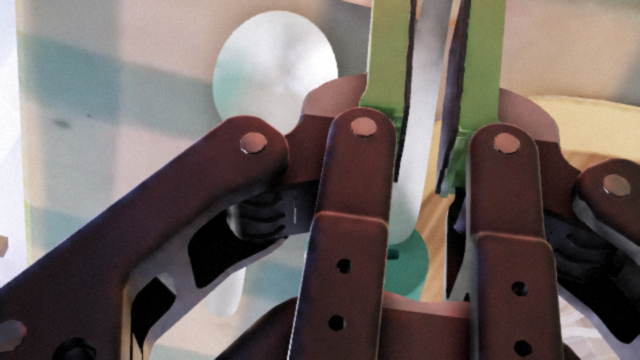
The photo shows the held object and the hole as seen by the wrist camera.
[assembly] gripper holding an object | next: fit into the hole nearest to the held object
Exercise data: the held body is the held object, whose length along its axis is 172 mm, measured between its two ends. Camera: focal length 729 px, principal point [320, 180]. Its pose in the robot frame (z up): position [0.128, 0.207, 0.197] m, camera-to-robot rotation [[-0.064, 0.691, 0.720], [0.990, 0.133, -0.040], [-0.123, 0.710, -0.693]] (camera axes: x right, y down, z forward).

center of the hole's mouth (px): [367, 252]
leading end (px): [385, 243]
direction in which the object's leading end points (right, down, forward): [-0.05, 0.63, 0.77]
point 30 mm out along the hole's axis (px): [379, 186]
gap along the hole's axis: 1 mm
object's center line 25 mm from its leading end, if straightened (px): [396, 188]
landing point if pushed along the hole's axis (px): [385, 245]
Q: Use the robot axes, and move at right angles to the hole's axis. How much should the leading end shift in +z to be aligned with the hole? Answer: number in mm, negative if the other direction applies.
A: 4
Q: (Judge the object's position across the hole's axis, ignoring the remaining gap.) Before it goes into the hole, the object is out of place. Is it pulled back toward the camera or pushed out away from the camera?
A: Pushed out
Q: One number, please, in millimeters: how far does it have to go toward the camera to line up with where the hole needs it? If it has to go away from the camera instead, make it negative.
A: +4 mm
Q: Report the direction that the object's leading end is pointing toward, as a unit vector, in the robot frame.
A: [1.00, 0.01, -0.08]
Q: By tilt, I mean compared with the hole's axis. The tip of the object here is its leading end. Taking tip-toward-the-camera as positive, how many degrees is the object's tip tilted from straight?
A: -5 degrees
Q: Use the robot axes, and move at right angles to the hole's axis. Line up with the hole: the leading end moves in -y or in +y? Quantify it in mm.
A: 5 mm -y
